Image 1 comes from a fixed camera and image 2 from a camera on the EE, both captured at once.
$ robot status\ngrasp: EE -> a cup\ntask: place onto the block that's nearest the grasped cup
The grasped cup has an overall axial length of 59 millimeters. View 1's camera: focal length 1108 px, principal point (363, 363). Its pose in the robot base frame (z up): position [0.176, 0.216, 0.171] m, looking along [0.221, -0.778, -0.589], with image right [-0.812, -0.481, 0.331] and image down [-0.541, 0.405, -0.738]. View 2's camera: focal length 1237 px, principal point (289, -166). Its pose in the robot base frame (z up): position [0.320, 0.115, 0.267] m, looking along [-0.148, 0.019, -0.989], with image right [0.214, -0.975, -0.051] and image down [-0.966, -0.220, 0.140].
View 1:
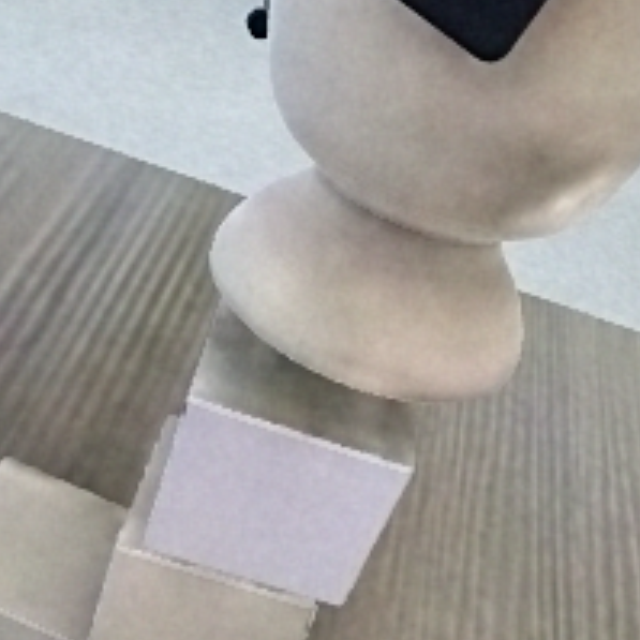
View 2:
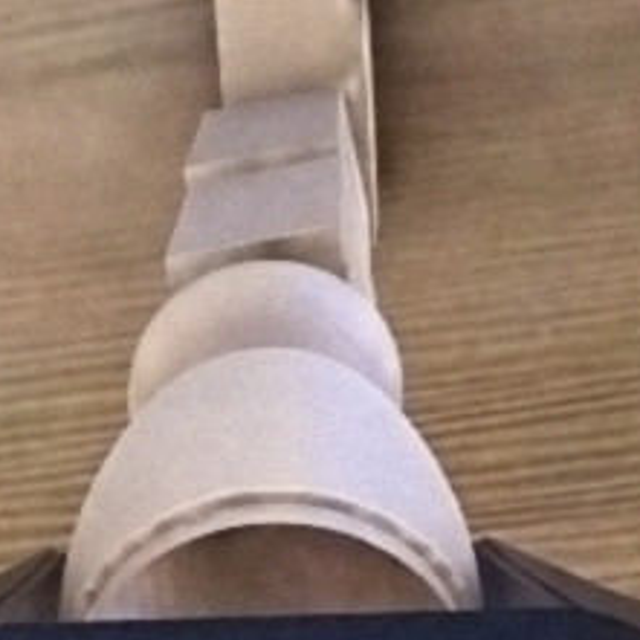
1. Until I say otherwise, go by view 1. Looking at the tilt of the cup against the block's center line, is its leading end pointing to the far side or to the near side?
near side
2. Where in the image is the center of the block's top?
(318, 360)
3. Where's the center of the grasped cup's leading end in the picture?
(365, 302)
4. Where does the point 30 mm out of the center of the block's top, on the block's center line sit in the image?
(397, 170)
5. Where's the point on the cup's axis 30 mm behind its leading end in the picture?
(455, 84)
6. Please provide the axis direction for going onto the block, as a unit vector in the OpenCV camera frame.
[-0.33, 0.74, 0.59]
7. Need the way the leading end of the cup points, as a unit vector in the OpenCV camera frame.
[-0.34, 0.79, 0.52]
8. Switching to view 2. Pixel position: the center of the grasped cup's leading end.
(266, 387)
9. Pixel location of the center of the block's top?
(270, 330)
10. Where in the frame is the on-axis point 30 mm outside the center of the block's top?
(255, 448)
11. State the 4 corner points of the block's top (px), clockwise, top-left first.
(159, 261), (339, 226), (380, 397), (203, 430)
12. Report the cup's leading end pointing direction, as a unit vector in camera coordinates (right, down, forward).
[-0.03, -0.12, 0.99]
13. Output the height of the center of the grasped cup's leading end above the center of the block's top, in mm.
12 mm
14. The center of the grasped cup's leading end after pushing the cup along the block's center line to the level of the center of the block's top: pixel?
(271, 345)
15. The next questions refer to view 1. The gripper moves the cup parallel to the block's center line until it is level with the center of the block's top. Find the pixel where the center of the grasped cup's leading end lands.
(336, 369)
